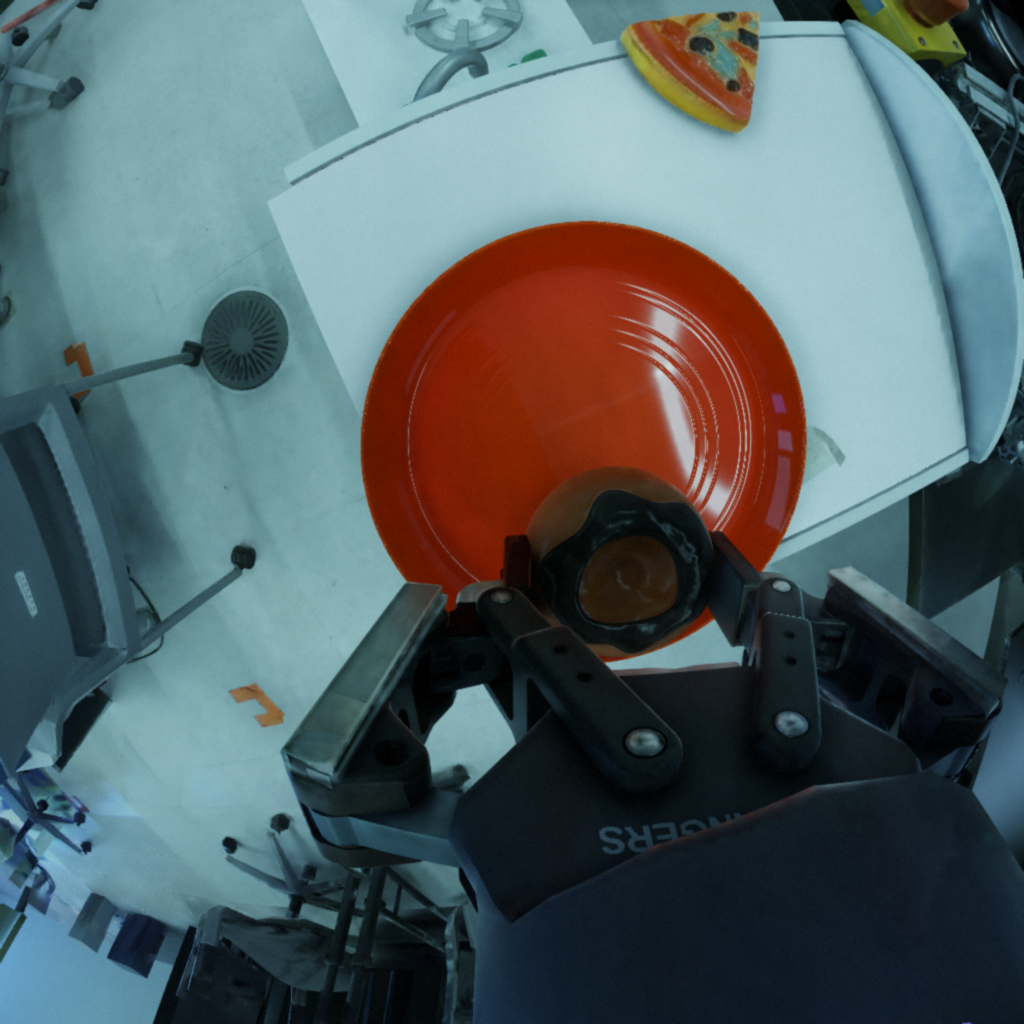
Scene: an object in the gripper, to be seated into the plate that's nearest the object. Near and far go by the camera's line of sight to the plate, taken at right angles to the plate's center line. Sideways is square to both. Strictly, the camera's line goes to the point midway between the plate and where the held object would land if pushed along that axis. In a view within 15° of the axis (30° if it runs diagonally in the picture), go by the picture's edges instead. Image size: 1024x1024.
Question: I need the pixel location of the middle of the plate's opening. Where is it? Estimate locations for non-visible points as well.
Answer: (600, 462)
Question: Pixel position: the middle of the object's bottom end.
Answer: (612, 554)
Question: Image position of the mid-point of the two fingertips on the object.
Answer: (613, 554)
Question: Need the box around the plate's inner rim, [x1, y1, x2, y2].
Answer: [369, 225, 802, 657]
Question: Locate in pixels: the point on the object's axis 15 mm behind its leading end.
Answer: (622, 571)
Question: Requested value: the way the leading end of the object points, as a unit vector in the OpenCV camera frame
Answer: [-0.02, -0.27, 0.96]
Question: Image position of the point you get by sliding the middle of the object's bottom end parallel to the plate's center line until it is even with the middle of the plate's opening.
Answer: (596, 521)
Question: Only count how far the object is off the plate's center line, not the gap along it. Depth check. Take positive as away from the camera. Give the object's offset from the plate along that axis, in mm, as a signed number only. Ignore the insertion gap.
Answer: +20
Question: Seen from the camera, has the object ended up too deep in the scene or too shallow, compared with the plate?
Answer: Too deep
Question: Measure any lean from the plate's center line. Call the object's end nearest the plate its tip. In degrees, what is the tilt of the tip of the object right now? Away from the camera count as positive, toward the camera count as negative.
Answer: +3°
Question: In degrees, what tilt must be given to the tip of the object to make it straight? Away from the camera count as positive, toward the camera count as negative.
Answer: -3°
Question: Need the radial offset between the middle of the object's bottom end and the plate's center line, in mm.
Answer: 24
